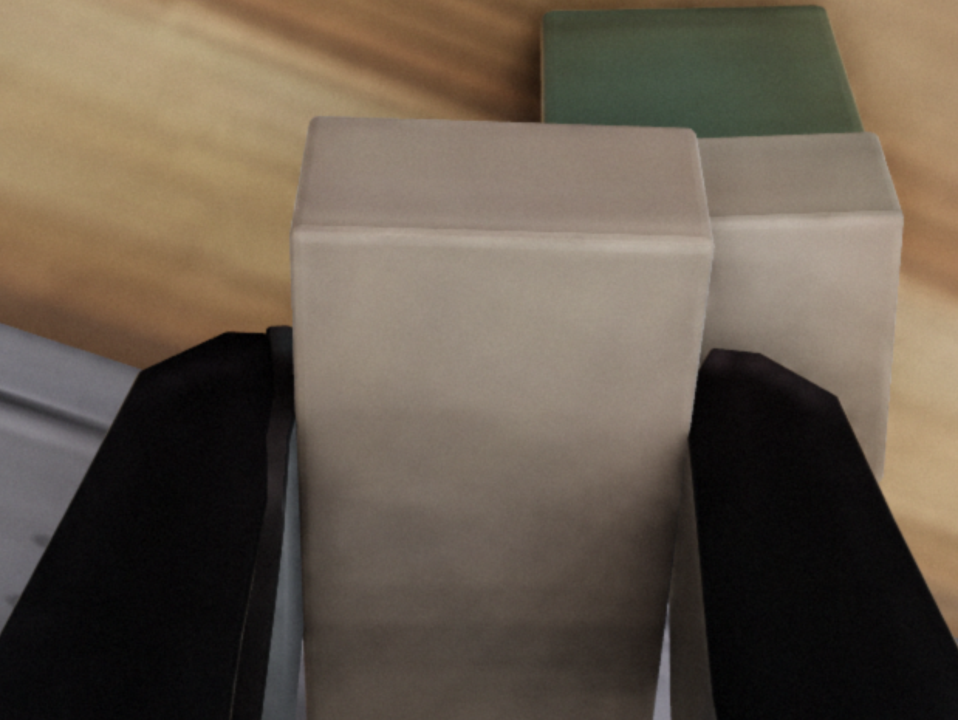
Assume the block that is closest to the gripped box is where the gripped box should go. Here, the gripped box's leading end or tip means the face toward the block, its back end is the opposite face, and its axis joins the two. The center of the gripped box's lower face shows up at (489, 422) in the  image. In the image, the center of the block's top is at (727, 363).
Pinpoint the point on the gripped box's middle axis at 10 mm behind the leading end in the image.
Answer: (488, 509)
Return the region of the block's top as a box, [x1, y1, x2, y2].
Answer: [551, 213, 910, 498]
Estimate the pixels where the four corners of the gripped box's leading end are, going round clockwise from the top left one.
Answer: (307, 111), (697, 124), (633, 668), (323, 662)
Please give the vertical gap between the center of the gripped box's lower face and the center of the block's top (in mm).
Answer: 9
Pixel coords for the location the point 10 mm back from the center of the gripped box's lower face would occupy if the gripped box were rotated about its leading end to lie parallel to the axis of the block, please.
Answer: (486, 506)
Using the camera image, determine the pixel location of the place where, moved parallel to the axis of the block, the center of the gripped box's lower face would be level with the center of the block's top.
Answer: (492, 355)
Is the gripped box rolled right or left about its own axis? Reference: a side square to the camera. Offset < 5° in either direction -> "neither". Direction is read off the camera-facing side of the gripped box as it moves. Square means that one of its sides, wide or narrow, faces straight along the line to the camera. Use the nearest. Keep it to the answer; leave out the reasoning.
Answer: neither
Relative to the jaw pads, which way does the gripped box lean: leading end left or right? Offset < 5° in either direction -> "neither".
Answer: neither
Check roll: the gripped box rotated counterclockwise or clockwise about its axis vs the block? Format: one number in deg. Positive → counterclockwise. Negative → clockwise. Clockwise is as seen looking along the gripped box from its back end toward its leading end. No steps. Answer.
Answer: -5
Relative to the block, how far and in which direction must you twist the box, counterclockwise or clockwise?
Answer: Twist it 5° counterclockwise.
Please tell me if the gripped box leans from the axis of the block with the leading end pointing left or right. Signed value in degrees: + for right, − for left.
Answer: -1
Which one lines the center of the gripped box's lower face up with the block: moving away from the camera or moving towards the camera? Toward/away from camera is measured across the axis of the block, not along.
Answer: Away
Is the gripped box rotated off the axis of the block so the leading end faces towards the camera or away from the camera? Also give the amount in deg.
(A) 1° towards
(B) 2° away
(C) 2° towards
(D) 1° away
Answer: C
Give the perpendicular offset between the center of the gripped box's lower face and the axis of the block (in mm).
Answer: 20
